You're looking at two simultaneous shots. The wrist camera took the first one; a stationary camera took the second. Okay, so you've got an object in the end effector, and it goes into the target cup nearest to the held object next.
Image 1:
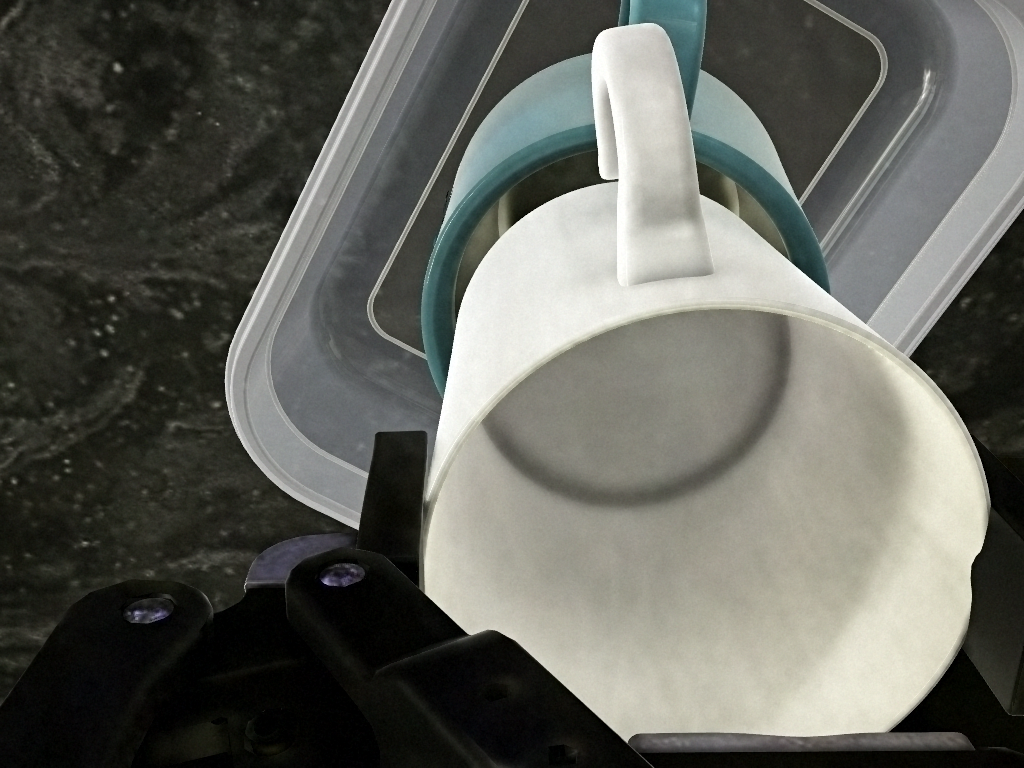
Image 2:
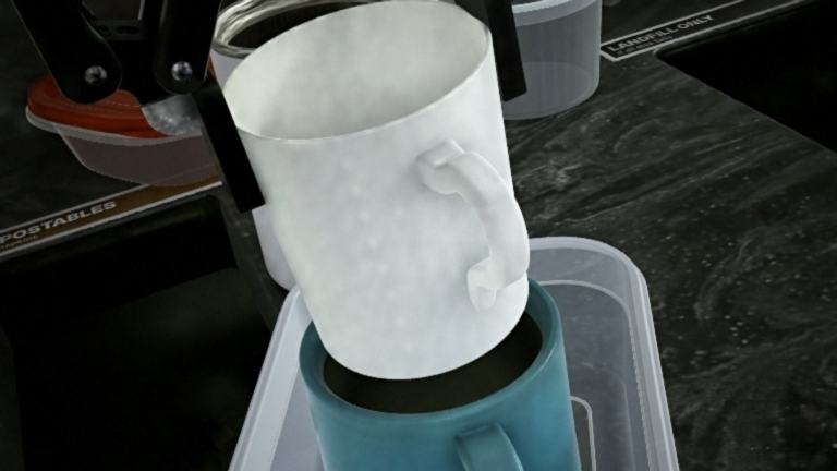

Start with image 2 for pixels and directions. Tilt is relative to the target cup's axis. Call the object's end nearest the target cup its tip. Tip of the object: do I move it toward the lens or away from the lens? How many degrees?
Toward the lens, 4°
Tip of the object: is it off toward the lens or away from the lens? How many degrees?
Away from the lens, 4°
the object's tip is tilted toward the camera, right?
no
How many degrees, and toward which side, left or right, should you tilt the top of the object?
4 degrees, right
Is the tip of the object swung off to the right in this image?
Yes.
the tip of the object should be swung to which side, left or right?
left
